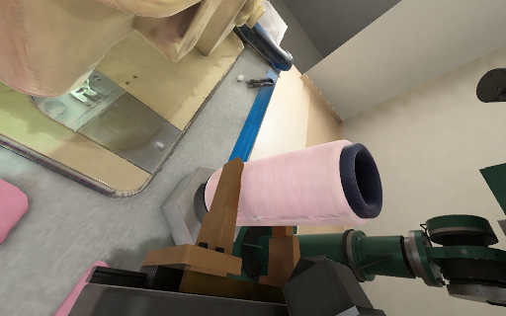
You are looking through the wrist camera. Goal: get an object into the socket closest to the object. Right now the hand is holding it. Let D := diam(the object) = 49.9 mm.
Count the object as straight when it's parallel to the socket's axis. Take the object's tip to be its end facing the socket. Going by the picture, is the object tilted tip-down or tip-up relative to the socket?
tip-up
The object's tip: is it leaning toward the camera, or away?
away
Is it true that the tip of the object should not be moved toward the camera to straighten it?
No
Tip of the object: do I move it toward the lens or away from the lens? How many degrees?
Toward the lens, 4°
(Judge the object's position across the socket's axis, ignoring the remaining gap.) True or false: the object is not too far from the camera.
True
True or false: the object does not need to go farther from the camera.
False
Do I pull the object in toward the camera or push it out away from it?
Push it out away from the camera, 4 mm.
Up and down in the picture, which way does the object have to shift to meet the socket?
Down
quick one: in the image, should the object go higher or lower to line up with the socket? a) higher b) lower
b
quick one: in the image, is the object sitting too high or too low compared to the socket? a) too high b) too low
a
